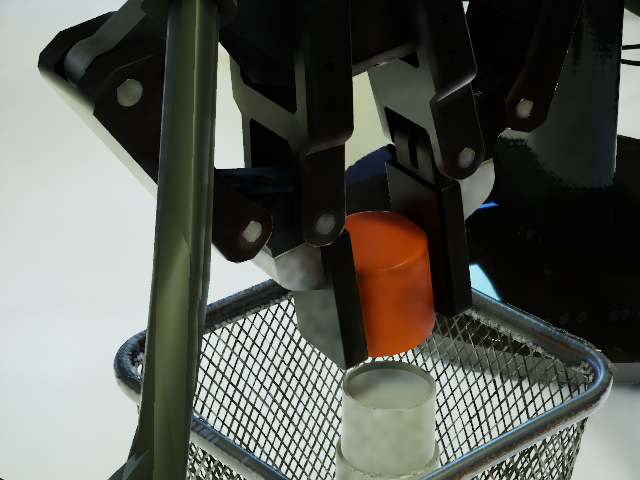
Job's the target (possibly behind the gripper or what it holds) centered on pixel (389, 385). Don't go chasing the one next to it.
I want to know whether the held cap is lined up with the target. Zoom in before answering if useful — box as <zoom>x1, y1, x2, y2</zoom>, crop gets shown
<zoom>230, 180, 520, 470</zoom>
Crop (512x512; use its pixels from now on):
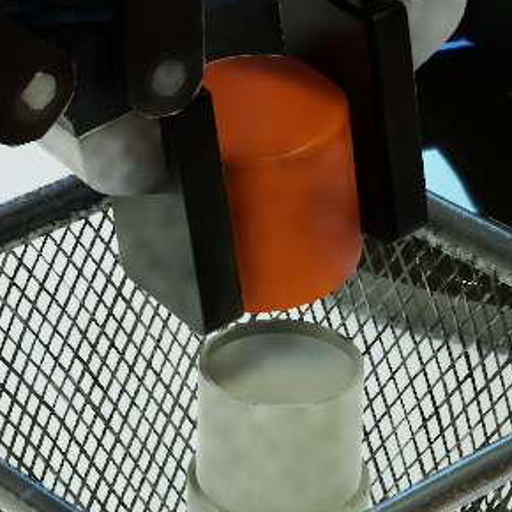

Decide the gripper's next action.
Tilt the held cap's tail end 5.9° to the right and 7.1° further from the camera, pivoting on its bottom. Move the held cap 3 mm to the right and 1 mm further from the camera. Then push it straight on.

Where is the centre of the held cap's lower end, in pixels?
[264, 253]

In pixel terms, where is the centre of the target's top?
[281, 362]

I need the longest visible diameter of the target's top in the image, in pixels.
164

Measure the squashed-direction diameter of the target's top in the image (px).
88

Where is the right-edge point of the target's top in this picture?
[365, 364]

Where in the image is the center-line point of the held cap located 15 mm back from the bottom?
[255, 167]

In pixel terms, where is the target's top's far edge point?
[282, 318]

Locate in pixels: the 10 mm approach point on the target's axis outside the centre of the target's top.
[282, 302]

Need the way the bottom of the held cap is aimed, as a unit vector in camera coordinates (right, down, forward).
[0.11, 0.82, 0.56]

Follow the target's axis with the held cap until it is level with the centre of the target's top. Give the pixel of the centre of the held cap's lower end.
[262, 365]

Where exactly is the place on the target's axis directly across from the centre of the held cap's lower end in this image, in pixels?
[284, 250]
